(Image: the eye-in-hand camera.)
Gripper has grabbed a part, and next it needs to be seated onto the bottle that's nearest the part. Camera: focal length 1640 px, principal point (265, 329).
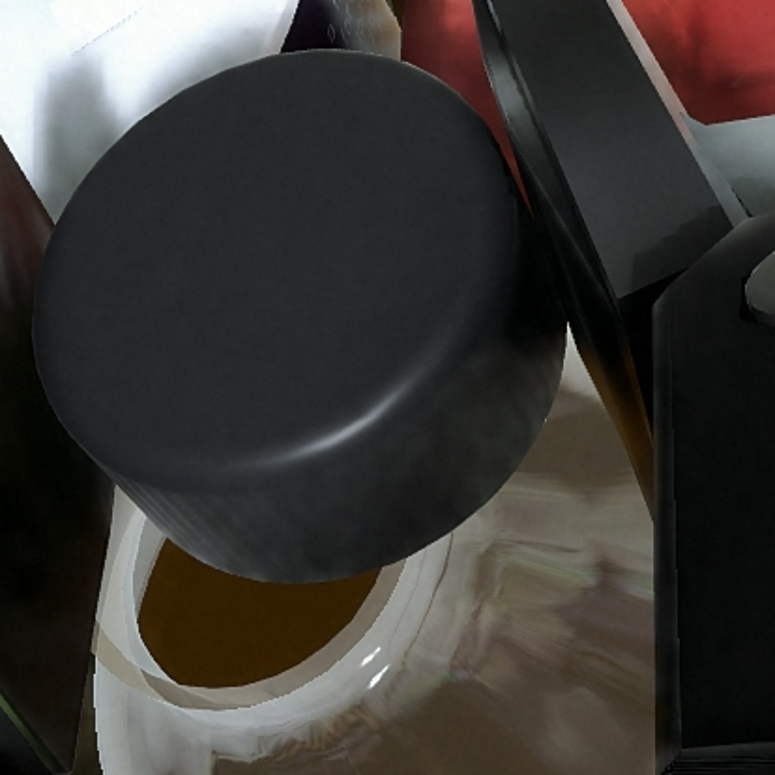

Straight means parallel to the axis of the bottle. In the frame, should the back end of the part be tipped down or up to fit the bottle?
down
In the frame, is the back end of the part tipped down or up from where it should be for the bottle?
up
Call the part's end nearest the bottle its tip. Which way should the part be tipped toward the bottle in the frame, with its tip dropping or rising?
rising
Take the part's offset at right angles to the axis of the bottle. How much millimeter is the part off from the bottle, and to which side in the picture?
10 mm to the right
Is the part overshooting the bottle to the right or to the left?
right
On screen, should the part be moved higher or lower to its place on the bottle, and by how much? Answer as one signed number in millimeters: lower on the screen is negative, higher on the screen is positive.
-6 mm
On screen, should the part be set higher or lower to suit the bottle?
lower
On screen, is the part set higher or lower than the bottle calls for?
higher
